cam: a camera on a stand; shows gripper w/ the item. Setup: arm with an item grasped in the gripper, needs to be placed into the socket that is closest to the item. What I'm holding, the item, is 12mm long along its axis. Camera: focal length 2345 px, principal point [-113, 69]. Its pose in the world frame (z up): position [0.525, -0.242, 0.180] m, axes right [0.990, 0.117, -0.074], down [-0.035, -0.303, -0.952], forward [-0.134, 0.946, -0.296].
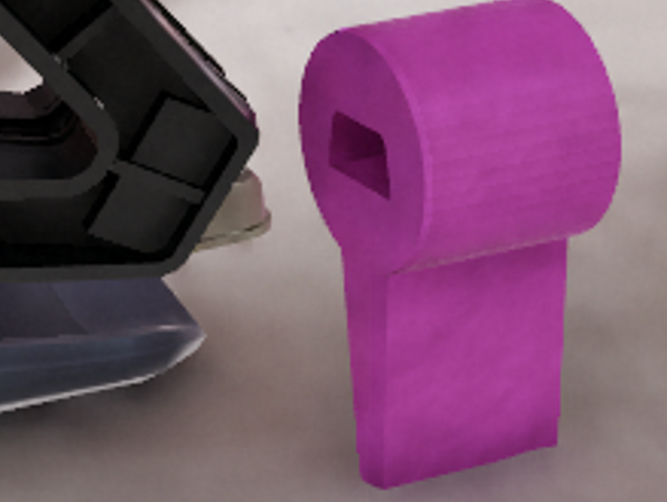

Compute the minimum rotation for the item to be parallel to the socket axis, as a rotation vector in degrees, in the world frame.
[-1, 1, 0]
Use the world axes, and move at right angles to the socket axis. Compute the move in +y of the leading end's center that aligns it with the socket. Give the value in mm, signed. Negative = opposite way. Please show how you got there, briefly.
Move down in the image ≈ -1.2 mm, along [0.17, -0.35, -0.92]
Move away from the camera ≈ -5.1 mm, along [-0.40, 0.83, -0.39]
y: -1.2 × -0.35 + -5.1 × 0.83 = -3.8 mm
Answer: -3.8
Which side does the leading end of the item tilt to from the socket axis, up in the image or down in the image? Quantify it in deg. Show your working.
Leading end at [260, 187]
10 mm back along its center line: [143, 214]
If it were straight, that would be at [143, 211]
The difference has a component of 3.2 px down in the image
At about 13.12 px/mm, that's 3.2 / 13.12 = 0.2 mm
Its tail end leans asin(0.2 / 10) = 1° that way, so its leading end points up in the image
Answer: Up, 1°
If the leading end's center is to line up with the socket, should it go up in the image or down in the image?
Up
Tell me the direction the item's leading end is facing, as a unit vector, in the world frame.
[0.90, 0.44, 0.03]
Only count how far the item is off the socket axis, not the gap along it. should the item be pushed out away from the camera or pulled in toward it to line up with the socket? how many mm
pulled in toward the camera, 5.1 mm
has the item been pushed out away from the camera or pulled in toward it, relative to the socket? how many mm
pushed out away from the camera, 5.1 mm
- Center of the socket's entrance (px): [358, 152]
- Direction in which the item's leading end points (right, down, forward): [0.94, -0.19, 0.28]
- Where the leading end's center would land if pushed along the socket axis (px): [331, 173]
